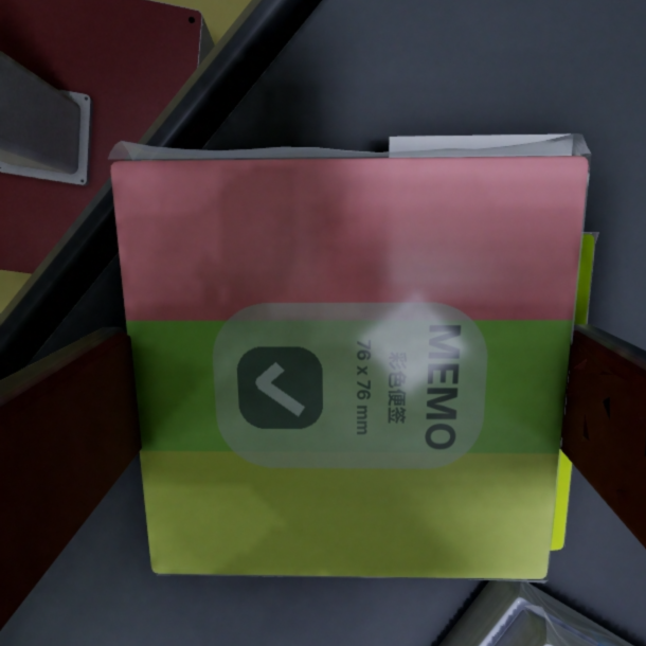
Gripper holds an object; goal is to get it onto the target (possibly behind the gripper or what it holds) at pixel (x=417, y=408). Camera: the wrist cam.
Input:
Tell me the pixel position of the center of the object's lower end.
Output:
(350, 375)
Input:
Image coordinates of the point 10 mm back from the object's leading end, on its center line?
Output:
(350, 391)
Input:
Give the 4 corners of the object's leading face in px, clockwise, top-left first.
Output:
(134, 141), (571, 135), (531, 571), (173, 566)
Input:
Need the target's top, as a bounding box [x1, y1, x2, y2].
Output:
[229, 230, 601, 574]
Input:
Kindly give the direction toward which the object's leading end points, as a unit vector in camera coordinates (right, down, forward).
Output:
[0.03, -0.18, 0.98]
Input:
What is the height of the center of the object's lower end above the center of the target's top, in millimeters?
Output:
6.5
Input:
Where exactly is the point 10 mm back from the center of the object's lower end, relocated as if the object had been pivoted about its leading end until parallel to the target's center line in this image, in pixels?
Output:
(356, 390)
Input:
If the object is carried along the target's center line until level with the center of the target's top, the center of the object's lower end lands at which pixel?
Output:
(346, 366)
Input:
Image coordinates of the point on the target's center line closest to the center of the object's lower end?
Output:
(426, 419)
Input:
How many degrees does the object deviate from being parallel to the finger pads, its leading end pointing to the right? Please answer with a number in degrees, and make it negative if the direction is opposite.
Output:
1.3
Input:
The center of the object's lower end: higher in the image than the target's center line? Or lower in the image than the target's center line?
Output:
higher
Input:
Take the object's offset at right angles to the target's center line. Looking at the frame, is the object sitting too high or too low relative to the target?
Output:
Too high
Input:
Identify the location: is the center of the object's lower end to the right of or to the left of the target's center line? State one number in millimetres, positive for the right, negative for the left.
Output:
-16.1
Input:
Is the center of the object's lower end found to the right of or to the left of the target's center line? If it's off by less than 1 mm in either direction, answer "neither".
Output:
left
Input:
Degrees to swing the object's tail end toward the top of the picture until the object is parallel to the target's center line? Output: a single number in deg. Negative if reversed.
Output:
0.8
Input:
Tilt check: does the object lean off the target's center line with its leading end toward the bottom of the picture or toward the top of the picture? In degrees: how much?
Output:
0.8° up
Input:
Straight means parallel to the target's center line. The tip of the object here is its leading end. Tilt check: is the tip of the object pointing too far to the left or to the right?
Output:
right
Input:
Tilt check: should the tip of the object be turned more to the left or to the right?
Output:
left
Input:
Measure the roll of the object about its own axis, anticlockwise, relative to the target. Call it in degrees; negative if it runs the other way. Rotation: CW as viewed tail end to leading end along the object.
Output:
0.1
